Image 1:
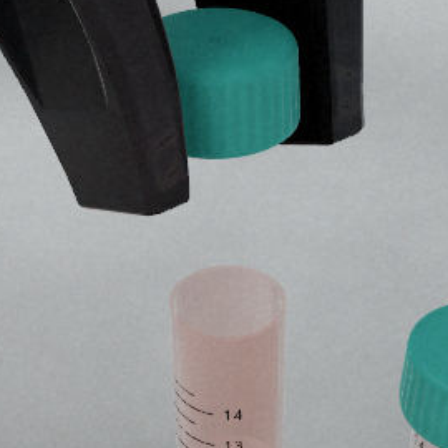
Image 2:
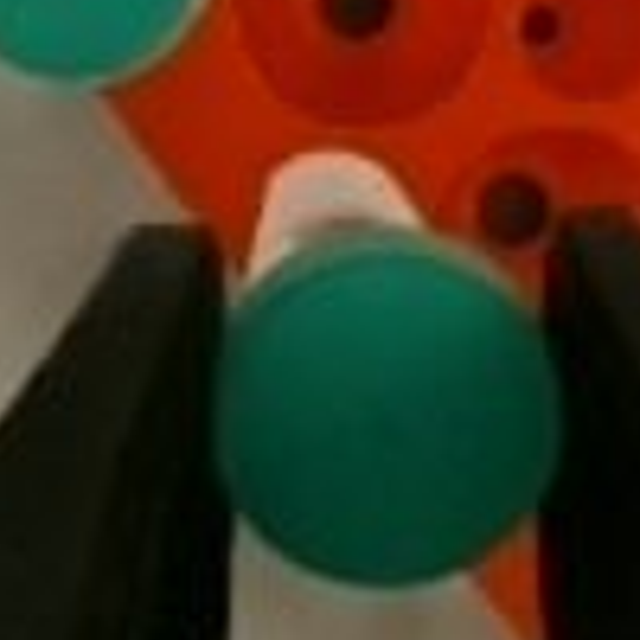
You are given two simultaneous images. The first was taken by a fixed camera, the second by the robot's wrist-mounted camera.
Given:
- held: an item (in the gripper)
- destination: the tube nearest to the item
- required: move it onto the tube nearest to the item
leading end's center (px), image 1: (215, 116)
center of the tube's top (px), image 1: (227, 301)
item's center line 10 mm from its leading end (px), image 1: (214, 44)
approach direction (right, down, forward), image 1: [0.01, 0.82, 0.57]
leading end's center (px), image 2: (383, 390)
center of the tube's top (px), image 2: (349, 311)
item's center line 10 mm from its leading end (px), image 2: (387, 425)
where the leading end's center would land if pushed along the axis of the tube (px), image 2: (371, 312)
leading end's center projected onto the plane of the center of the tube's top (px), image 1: (217, 305)
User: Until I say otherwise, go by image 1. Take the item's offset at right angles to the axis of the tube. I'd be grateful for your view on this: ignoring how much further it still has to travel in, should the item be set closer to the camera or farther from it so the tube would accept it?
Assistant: farther
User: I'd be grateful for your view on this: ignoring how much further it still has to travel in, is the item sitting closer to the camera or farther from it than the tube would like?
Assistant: closer
